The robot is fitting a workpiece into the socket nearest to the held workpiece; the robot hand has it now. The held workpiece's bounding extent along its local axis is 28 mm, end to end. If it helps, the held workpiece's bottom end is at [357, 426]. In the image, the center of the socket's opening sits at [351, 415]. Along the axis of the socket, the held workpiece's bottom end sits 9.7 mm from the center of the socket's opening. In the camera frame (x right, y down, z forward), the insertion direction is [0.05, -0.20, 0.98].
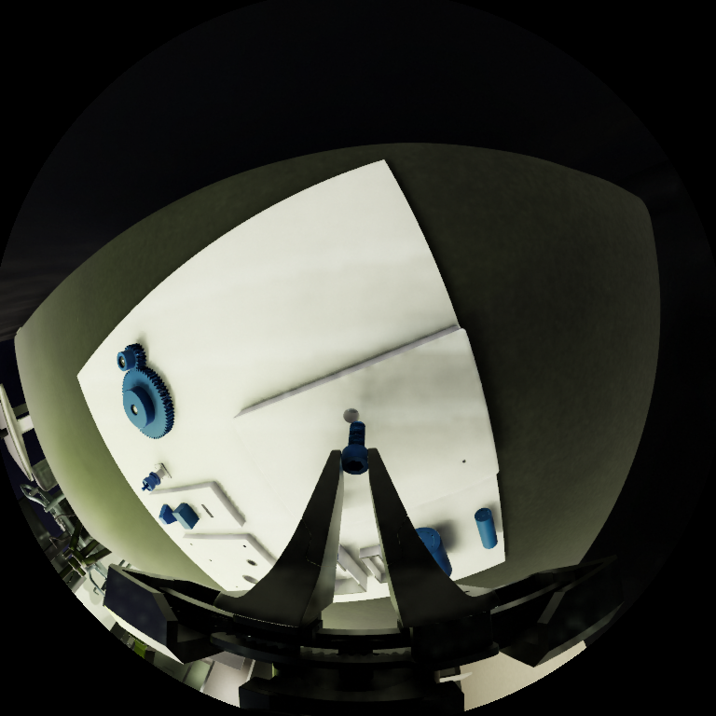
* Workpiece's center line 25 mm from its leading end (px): [355, 460]
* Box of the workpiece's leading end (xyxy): [349, 420, 365, 432]
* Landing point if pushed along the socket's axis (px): [358, 418]
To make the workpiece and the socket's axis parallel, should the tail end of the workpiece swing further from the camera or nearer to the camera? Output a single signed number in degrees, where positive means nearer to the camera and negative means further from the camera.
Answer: 11
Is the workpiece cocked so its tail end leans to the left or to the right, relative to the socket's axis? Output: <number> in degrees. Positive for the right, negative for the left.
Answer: 2
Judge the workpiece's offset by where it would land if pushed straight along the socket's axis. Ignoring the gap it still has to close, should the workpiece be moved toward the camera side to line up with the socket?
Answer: Yes
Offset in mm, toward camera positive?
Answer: -1 mm
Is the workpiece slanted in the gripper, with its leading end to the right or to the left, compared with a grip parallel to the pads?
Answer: Right
